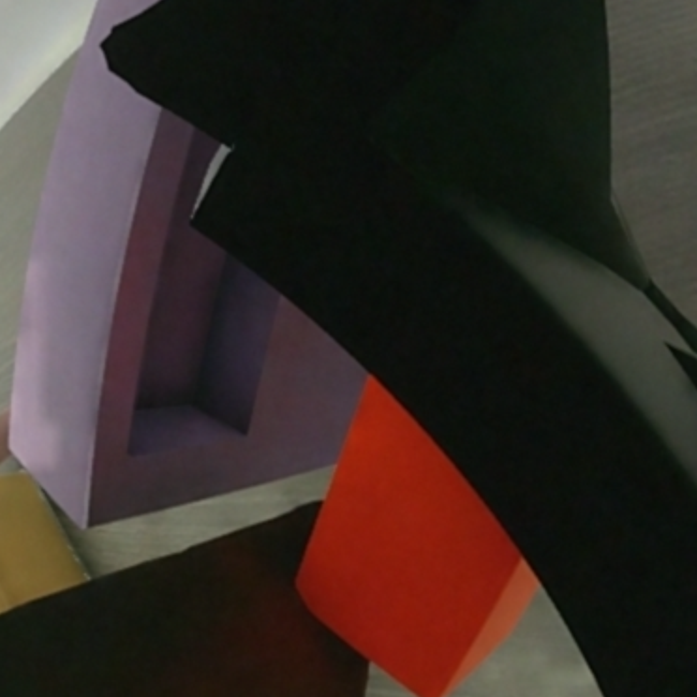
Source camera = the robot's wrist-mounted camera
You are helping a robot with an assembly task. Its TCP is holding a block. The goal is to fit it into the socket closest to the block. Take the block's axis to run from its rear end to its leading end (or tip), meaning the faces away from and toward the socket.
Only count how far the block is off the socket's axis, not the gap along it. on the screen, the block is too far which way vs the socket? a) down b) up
a

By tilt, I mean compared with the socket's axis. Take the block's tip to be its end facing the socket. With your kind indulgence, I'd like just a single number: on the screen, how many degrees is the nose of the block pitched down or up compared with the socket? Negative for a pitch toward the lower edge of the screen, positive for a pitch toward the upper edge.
+6°

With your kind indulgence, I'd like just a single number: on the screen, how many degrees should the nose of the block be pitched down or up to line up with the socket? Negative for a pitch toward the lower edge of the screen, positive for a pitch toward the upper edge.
-6°

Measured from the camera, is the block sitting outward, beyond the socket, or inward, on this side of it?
Outward

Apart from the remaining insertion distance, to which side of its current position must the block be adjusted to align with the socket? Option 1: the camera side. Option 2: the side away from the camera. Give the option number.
1

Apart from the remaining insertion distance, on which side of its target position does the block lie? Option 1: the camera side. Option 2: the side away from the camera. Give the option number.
2
